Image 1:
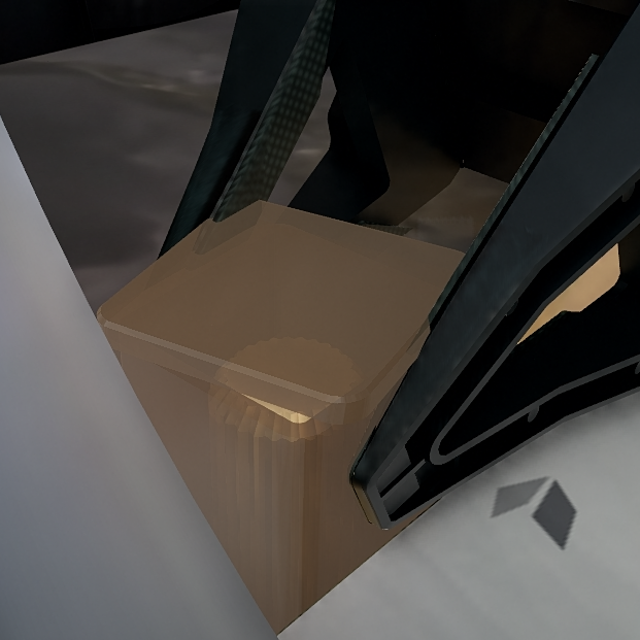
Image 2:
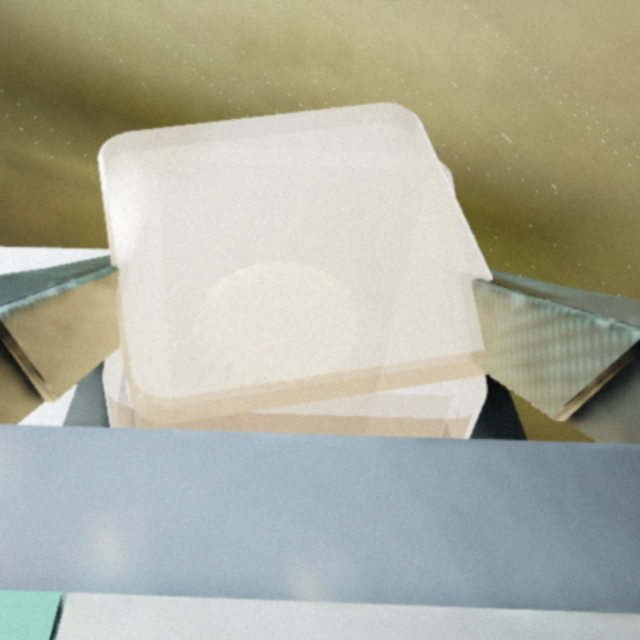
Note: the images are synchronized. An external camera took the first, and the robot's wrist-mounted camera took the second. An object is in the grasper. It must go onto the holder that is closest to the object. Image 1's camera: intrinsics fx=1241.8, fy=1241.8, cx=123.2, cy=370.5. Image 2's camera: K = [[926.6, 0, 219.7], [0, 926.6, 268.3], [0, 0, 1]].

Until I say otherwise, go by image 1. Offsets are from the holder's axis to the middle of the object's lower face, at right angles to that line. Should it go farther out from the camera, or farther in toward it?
Farther out from the camera, 0.7 mm.
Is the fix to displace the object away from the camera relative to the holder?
Yes
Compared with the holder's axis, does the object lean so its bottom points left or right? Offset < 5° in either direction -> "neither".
neither
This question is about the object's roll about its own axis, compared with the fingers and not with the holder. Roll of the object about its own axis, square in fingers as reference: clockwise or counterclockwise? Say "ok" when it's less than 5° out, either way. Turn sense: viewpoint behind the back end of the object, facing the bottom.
Counterclockwise
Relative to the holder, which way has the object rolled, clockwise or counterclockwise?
Counterclockwise
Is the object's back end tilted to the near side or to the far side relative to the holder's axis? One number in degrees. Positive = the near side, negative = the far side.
0
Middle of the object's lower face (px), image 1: [287, 309]
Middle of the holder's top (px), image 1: [285, 316]
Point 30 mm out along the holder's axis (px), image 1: [285, 115]
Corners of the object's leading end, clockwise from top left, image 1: [86, 339], [236, 213], [483, 279], [355, 433]
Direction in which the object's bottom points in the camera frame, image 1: [0.07, 0.80, 0.59]
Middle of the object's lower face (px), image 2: [288, 253]
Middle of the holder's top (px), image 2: [293, 265]
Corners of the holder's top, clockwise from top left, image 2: [135, 143], [449, 153], [496, 422], [96, 407]
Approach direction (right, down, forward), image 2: [-0.01, 0.65, 0.76]
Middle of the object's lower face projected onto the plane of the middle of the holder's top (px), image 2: [287, 263]
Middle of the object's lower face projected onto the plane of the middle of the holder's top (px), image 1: [287, 319]
